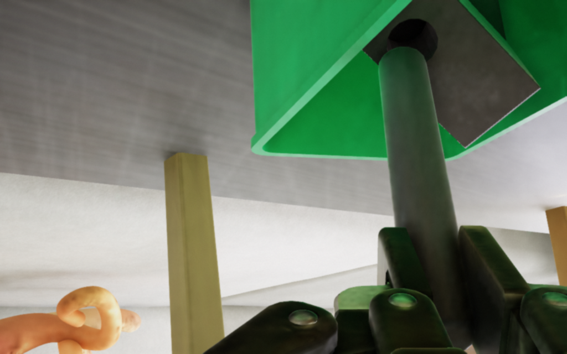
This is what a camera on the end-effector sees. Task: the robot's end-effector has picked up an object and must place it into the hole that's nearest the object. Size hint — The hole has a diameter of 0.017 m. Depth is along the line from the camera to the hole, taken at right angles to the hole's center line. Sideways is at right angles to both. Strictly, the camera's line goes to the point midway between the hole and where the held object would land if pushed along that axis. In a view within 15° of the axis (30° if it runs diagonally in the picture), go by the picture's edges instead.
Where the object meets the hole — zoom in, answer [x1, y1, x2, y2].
[270, 0, 500, 230]
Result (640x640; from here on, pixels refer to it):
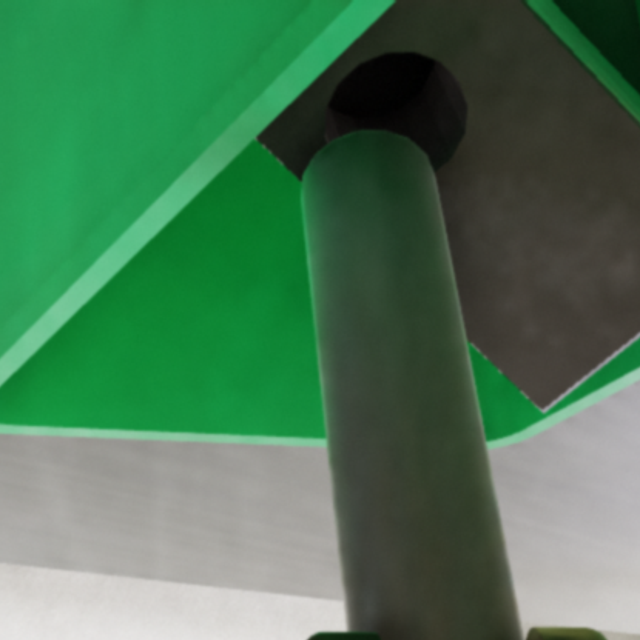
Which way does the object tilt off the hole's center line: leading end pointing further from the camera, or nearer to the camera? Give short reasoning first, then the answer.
If it were straight, the object would be seen about 23° from end-on
It's seen about 36° from end-on
Its rear end leans 36 - 23 = 13° further from the camera, so its leading end points nearer to the camera
=> nearer
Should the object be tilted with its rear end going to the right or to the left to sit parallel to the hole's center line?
right
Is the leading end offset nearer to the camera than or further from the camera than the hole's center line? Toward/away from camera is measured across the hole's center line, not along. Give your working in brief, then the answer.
Leading end at (366, 178), hole at (395, 120)
Gap along the axis ≈ 5.8 mm
Pushed straight in, it lands at (360, 160)
Its miss has a component of 24.0 px further from the camera
Scale that way ≈ 7.6 px/mm
Offset = 24.0 / 7.6 = 3.2 mm
=> further
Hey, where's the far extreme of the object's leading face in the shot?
(386, 227)
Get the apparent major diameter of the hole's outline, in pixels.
148
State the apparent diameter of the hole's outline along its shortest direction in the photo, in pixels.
131
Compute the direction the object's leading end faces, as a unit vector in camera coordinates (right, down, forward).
[0.04, -0.71, 0.70]
